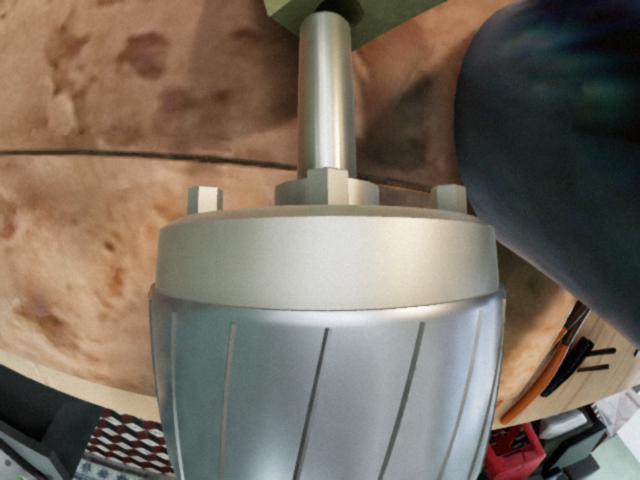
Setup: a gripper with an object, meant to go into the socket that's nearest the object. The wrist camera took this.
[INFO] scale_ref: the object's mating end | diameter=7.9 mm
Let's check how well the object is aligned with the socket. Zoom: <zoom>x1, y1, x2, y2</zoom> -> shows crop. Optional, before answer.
<zoom>180, 0, 440, 260</zoom>
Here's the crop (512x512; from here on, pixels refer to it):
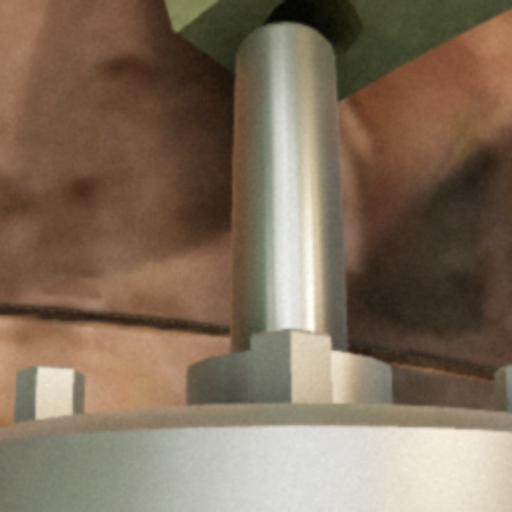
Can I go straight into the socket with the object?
Not yet. Tilt the object's back end 16 degrees right and 4 degrees toward the camera, pivoting on its leading end. Shift the object 2.8 mm right and 1.5 mm away from the camera. Then slide it straight in.
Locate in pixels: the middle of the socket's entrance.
[312, 30]
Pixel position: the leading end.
[285, 48]
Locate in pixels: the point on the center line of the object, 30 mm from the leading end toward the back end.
[289, 402]
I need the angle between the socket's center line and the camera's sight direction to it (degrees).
42 degrees
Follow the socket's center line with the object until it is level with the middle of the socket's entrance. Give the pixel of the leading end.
[277, 30]
